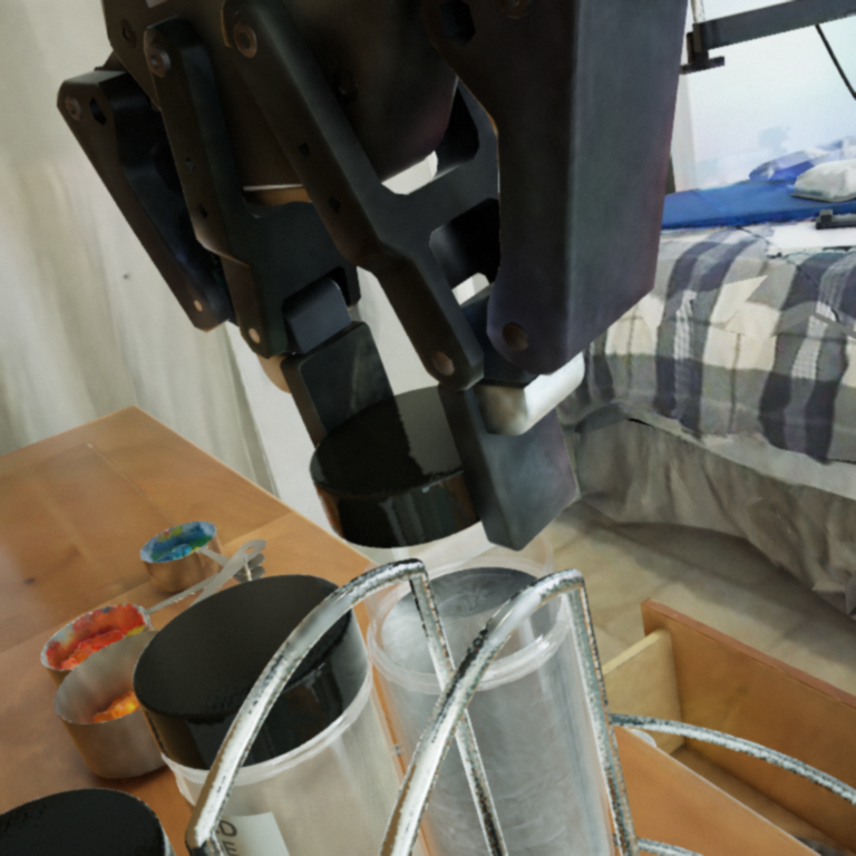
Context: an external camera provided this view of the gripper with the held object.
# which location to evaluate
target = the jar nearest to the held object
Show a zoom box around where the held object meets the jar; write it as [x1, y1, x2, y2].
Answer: [270, 450, 600, 780]
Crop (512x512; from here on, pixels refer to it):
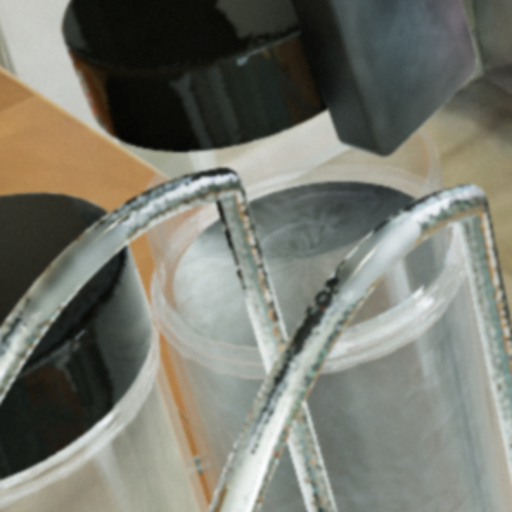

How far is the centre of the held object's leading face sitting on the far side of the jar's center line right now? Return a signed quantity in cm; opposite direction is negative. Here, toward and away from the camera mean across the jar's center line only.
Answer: 1.39

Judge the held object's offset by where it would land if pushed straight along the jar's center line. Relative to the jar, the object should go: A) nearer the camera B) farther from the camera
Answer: A

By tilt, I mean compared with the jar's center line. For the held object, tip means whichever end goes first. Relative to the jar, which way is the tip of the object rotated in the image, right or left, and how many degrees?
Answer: Right, 4.0 degrees

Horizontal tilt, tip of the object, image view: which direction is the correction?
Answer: Left

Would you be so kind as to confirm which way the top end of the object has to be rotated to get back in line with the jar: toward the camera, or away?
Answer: Away

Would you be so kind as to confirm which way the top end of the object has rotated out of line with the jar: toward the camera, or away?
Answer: Toward

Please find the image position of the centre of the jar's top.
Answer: [287, 177]

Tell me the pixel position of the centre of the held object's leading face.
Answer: [241, 52]

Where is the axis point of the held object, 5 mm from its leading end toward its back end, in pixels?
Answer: [231, 22]

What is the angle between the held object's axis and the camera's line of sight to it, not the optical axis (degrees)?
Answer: 59.9

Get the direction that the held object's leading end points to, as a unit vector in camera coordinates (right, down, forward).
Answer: [0.28, 0.85, 0.45]

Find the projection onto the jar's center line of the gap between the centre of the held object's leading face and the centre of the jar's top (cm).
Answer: 1.26

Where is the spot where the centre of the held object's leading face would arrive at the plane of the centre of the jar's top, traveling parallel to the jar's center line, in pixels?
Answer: [261, 131]

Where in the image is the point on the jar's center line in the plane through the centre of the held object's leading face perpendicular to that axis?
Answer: [267, 94]
